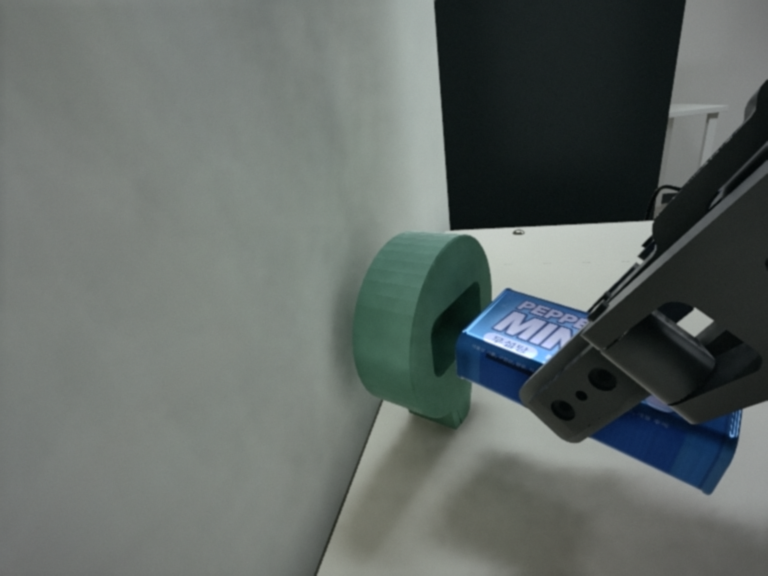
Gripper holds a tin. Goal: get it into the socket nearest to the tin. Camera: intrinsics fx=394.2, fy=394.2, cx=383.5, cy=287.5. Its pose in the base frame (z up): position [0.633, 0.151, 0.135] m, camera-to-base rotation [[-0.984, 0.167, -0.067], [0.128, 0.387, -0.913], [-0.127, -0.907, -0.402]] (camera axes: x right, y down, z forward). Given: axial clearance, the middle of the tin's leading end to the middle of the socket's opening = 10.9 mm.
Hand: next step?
Tilt the tin's back end 9° toward the top of the picture and 3° to the far side, pivoting on its leading end. Twist it 7° clockwise, as seen from its back end. Then push it straight in.

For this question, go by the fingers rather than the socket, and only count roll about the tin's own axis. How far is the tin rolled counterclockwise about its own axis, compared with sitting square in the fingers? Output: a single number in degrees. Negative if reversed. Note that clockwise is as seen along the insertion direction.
9

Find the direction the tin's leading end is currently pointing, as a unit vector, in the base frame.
[0.64, -0.76, 0.11]

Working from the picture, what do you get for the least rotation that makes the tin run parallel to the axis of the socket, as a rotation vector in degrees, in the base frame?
[4, 5, 7]
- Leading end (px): (484, 330)
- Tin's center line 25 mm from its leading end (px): (546, 354)
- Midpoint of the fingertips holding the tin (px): (580, 369)
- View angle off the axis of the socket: 67°
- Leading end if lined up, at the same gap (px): (484, 331)
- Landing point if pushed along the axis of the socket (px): (459, 325)
